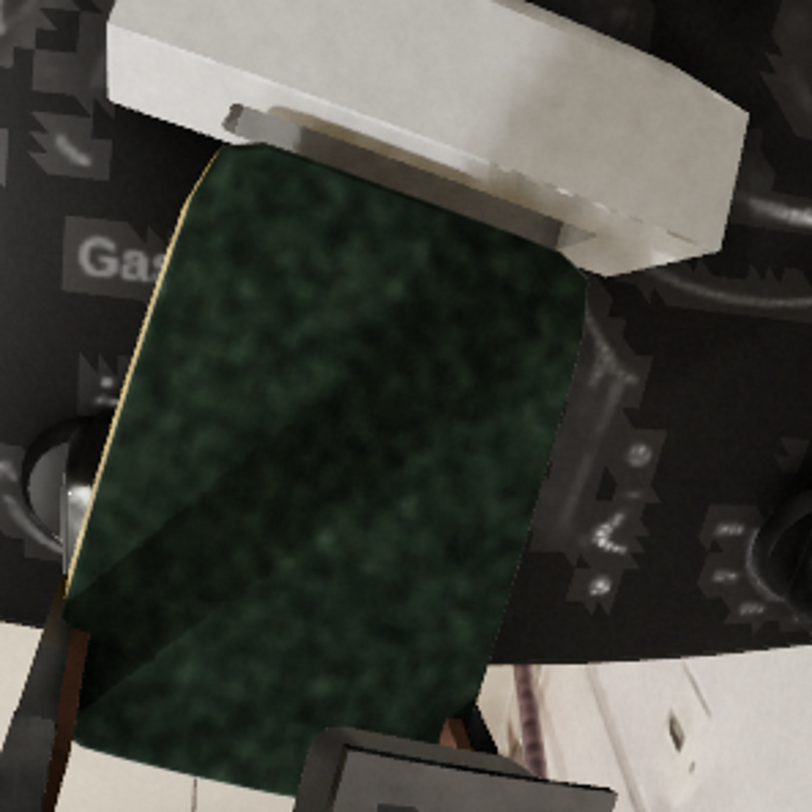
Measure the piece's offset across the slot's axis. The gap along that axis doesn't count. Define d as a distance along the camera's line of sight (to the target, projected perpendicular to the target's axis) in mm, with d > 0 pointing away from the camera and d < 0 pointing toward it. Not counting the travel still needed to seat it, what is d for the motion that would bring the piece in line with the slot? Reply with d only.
14.2
